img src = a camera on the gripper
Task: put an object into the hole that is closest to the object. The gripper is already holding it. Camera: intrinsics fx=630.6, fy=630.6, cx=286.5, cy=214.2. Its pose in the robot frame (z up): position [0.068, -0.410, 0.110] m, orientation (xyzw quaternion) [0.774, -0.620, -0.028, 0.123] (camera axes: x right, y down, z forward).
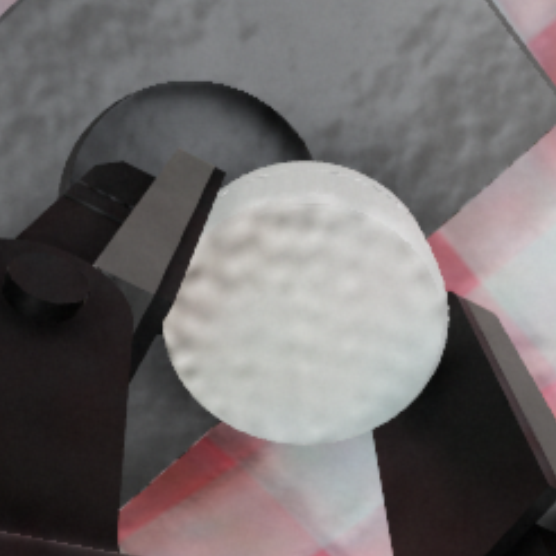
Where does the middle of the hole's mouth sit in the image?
(193, 215)
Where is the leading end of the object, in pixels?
(303, 282)
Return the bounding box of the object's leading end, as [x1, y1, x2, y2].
[178, 160, 430, 389]
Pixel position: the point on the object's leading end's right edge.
(430, 267)
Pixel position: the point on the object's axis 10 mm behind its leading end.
(304, 318)
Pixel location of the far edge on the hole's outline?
(216, 336)
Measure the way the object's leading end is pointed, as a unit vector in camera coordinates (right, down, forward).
[0.01, -0.34, 0.94]
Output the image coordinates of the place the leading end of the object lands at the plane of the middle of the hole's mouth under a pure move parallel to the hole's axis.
(294, 261)
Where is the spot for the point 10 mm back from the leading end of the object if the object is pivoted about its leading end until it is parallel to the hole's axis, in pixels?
(314, 309)
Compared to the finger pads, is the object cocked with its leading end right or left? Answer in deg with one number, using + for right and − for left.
0
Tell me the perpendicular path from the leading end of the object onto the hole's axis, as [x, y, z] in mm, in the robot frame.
[4.0, 16.8, 0.0]
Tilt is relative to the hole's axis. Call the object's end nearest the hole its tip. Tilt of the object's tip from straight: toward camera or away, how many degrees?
Toward, 6°
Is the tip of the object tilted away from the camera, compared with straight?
No
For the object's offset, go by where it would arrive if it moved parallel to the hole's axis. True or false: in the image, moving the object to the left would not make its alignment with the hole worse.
True
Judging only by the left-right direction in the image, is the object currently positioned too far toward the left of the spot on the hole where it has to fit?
No
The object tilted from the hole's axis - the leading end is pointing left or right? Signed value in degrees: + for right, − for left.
8
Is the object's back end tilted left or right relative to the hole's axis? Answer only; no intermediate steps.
Left
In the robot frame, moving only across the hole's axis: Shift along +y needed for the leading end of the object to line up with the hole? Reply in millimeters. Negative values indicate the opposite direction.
16.8
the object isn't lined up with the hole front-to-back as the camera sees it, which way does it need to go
forward, toward the camera
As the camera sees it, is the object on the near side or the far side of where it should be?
the far side
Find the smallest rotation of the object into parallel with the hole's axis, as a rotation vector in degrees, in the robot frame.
[5, 8, 0]
